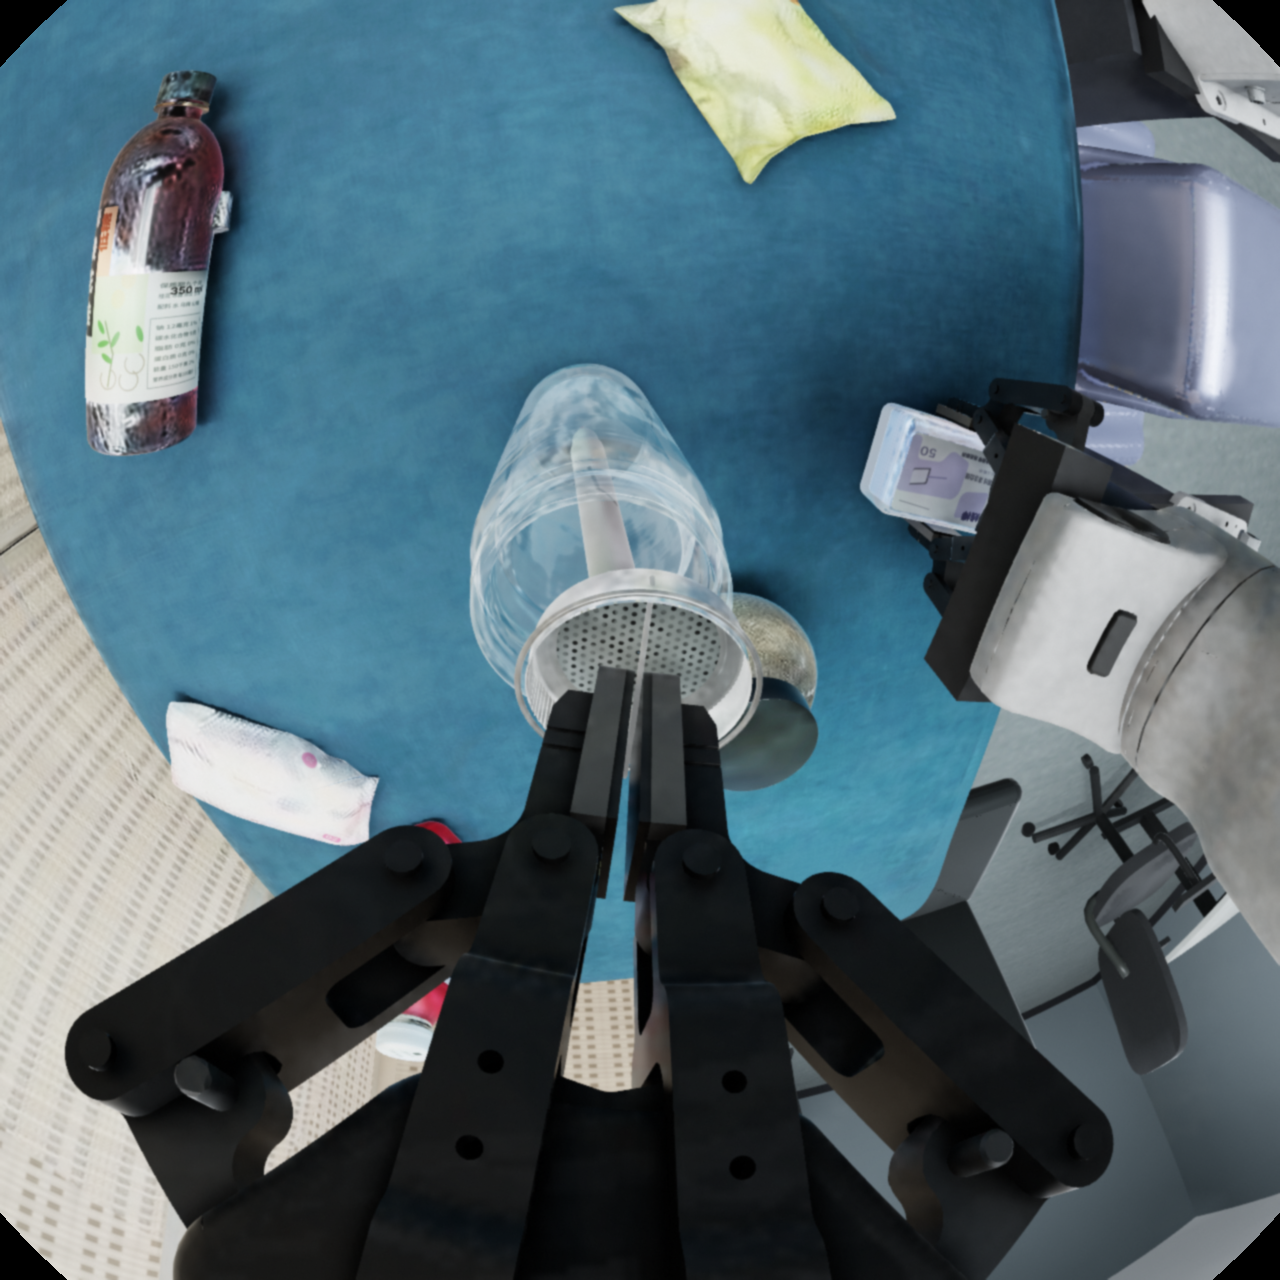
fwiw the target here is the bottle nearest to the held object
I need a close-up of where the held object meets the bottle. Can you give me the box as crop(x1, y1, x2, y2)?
crop(410, 210, 1000, 800)
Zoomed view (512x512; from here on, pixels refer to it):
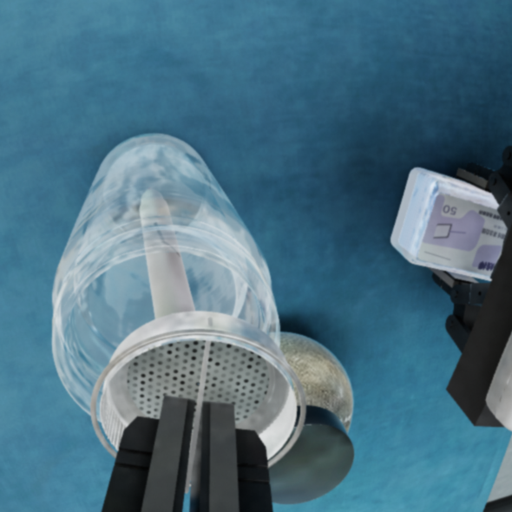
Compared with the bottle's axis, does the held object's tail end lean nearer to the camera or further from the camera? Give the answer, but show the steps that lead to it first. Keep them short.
Leading end at (198, 382)
10 mm back along its center line: (198, 409)
If it were straight, that would be at (202, 406)
The difference has a component of 3.1 px further from the camera
At about 3.31 px/mm, that's 3.1 / 3.31 = 0.9 mm
Its tail end leans asin(0.9 / 10) = 5° that way, so its leading end points nearer to the camera
Final answer: further
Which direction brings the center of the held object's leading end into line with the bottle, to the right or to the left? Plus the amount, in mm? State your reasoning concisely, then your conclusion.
Leading end at (198, 382), bottle at (167, 351)
Gap along the axis ≈ 5.1 mm
Pushed straight in, it lands at (196, 371)
Its miss has a component of 25.7 px to the right
Scale that way ≈ 3.87 px/mm
Offset = 25.7 / 3.87 = 6.6 mm
Final answer: left, 6.6 mm
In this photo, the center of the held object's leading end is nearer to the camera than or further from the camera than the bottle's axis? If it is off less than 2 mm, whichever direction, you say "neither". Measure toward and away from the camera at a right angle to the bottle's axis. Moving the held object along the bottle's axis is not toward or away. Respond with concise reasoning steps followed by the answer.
Leading end at (198, 382), bottle at (167, 351)
Gap along the axis ≈ 5.1 mm
Pushed straight in, it lands at (196, 371)
Its miss has a component of 23.8 px further from the camera
Scale that way ≈ 3.27 px/mm
Offset = 23.8 / 3.27 = 7.3 mm
Final answer: further
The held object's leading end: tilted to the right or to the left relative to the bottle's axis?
right
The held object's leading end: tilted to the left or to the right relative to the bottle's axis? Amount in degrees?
right, 6°
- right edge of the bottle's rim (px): (271, 337)
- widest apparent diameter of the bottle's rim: 209 px
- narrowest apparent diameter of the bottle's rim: 178 px
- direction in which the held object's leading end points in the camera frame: [-0.01, -0.63, 0.77]
